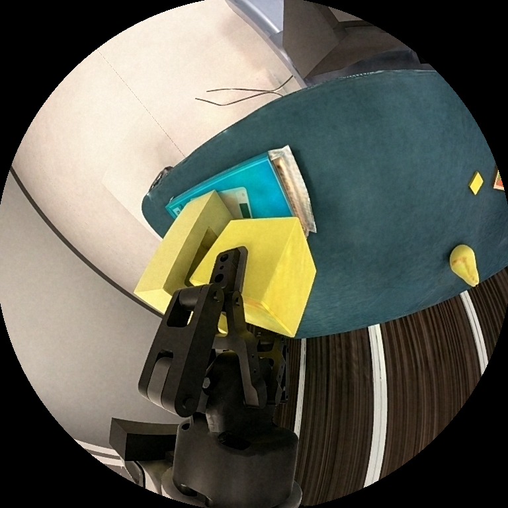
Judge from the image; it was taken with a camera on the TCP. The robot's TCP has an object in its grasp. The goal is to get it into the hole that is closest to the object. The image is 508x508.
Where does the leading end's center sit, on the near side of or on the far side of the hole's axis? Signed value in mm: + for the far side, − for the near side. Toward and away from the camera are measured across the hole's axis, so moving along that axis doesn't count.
-0.1
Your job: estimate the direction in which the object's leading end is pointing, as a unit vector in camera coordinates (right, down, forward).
[-0.80, -0.06, 0.59]
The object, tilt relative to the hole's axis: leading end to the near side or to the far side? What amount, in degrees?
Far side, 13°
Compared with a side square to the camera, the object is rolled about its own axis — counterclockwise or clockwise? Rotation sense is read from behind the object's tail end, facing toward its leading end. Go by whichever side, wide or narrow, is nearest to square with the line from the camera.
Clockwise
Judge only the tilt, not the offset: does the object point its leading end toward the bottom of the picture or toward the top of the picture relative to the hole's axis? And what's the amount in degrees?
Up, 15°
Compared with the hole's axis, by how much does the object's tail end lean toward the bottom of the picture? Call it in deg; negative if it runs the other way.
+15
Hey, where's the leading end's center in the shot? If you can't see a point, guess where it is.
(231, 271)
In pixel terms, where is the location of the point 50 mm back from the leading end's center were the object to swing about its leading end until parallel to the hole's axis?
(279, 261)
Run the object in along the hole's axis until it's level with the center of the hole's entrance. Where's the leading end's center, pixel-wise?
(219, 273)
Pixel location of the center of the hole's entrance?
(219, 273)
